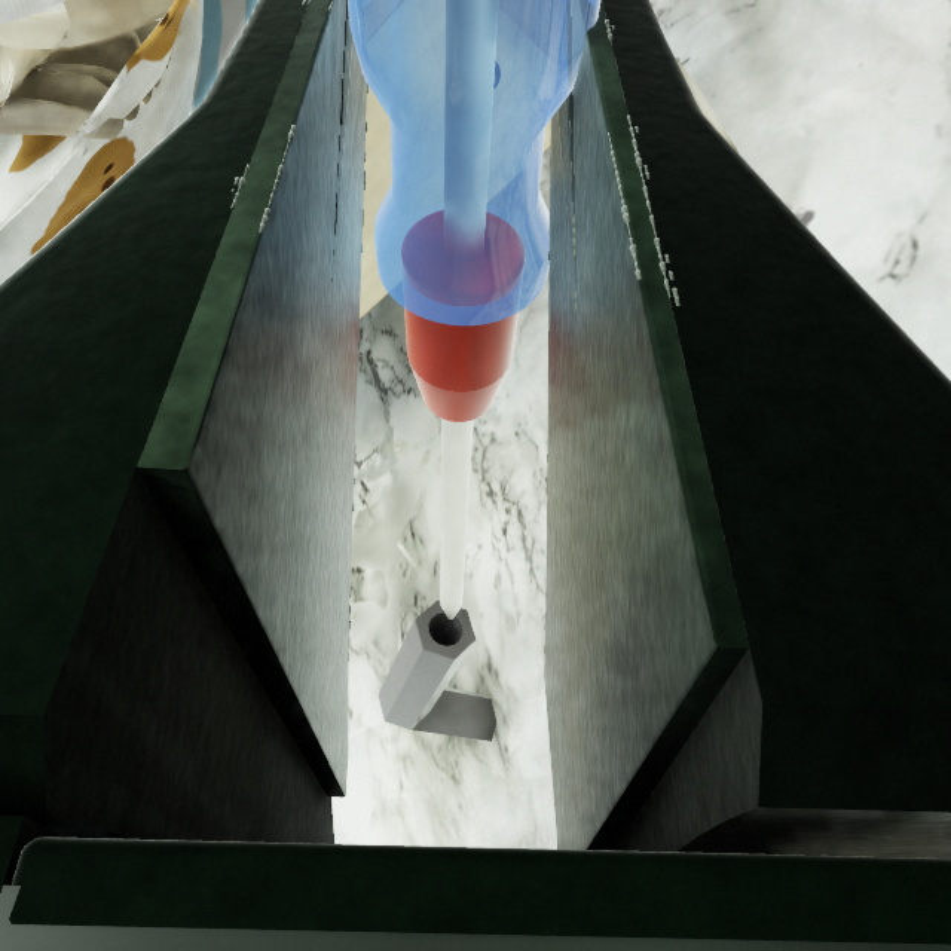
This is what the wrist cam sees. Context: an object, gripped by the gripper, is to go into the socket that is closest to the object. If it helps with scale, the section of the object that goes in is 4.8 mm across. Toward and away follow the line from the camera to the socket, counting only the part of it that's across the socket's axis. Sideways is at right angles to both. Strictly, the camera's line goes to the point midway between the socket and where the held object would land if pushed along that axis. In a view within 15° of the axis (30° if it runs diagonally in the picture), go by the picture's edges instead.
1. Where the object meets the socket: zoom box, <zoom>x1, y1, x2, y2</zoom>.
<zoom>390, 520, 540, 670</zoom>
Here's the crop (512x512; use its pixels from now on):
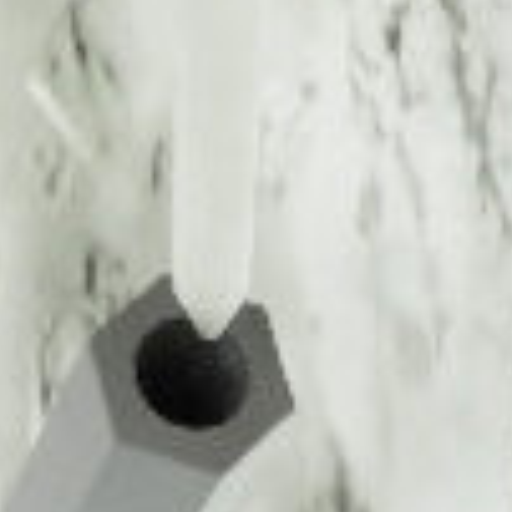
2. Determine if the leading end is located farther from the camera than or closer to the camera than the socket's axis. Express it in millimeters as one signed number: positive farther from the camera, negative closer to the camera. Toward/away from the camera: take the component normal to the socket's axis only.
-0.5
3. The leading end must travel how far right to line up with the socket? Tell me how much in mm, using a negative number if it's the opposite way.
0.4
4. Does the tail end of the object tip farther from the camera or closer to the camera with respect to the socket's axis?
closer
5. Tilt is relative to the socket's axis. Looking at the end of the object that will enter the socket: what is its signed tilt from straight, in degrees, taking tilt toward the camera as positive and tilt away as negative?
-8°
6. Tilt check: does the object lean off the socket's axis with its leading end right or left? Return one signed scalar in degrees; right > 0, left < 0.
10
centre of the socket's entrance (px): (192, 372)
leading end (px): (209, 329)
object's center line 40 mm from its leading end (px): (219, 44)
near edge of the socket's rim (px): (165, 420)
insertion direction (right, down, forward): [-0.26, 0.55, 0.80]
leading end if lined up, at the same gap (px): (218, 326)
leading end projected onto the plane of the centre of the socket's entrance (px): (184, 375)
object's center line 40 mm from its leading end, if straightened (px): (380, 23)
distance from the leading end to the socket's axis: 0.6 mm
